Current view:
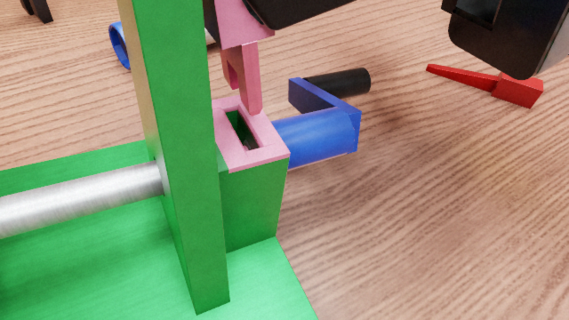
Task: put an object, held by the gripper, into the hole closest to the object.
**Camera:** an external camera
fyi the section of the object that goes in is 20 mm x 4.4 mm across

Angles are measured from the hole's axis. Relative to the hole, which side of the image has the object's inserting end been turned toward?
Right

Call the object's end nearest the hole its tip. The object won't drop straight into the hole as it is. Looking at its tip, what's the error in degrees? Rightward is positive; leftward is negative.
+8°
